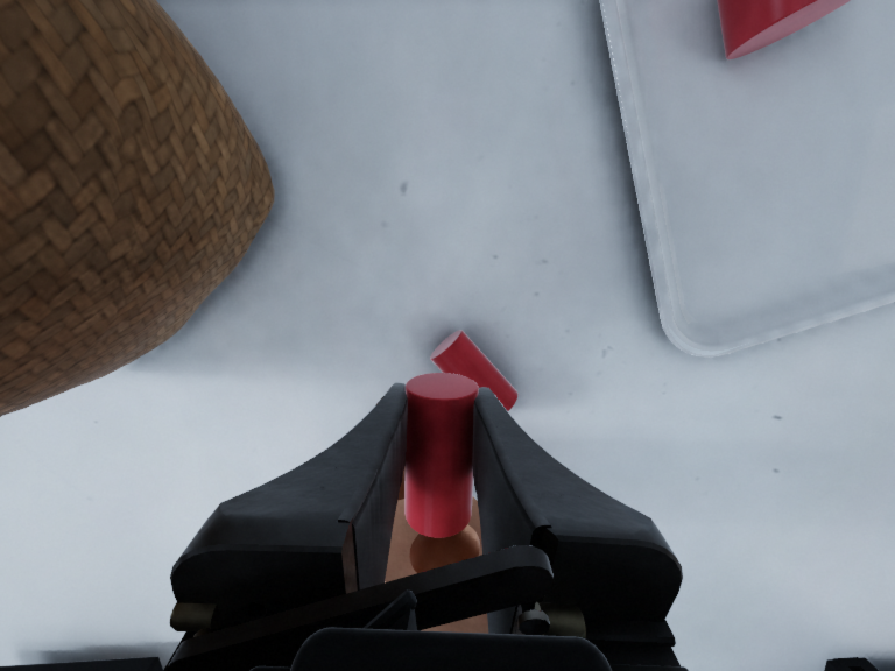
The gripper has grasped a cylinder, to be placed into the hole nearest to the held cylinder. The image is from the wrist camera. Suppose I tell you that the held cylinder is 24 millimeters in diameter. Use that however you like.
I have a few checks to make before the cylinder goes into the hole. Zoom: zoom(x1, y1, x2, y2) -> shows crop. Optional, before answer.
zoom(260, 350, 560, 650)
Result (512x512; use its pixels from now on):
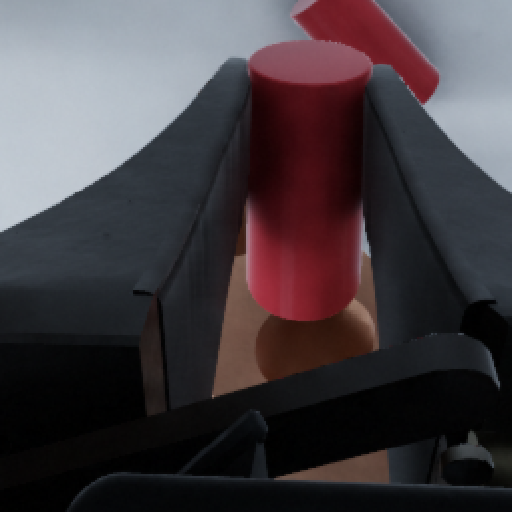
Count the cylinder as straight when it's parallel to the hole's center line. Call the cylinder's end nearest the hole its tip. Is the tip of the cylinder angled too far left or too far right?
Too far left
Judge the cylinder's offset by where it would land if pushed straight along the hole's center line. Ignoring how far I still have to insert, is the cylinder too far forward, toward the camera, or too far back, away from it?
It's too far back.
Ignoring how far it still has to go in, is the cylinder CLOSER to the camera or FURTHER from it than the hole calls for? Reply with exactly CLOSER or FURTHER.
FURTHER
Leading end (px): (303, 276)
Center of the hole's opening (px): (314, 337)
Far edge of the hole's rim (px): (306, 292)
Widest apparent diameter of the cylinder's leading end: 113 px
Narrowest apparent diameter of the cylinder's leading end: 84 px
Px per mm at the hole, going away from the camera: 3.8
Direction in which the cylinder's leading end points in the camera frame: [-0.03, 0.97, 0.23]
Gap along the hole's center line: 14.1 mm
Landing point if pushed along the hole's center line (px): (314, 330)
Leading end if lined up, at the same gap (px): (304, 282)
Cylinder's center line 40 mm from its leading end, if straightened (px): (271, 105)
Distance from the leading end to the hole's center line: 1.8 mm
